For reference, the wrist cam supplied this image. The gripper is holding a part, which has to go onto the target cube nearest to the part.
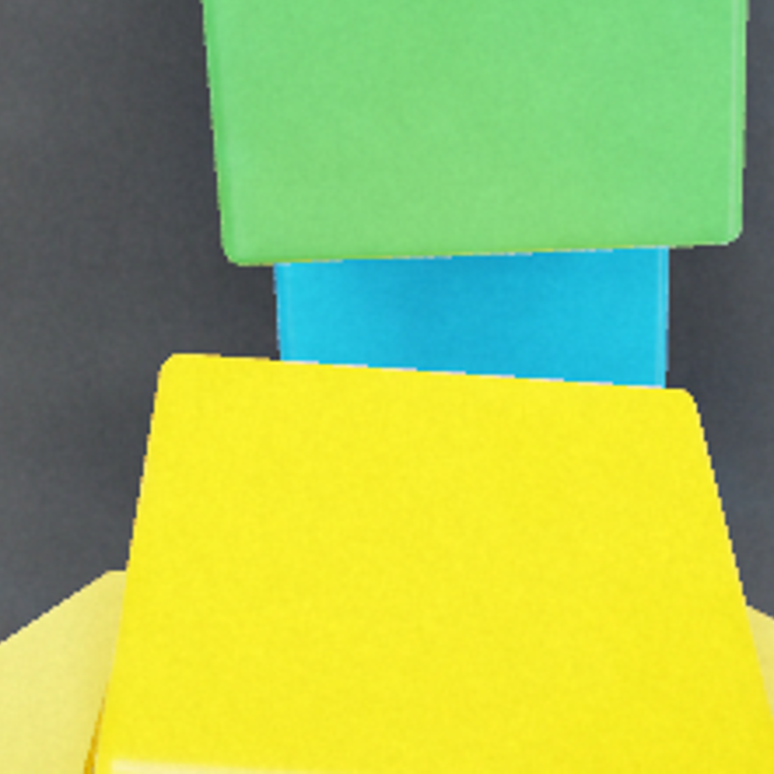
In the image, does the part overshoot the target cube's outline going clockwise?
Yes.
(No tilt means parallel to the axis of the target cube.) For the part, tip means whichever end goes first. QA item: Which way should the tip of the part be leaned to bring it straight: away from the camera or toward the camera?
The tip should be leaned 3.2° away from the camera.
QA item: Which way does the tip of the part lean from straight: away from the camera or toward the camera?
The tip leans 3.2° toward the camera.
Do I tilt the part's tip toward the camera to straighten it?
No.
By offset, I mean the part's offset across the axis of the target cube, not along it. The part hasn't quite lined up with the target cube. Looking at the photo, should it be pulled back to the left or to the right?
It should be pulled back to the right.
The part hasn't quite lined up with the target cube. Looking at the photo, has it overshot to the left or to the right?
It has overshot to the left.
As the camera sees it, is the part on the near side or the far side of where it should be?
the near side
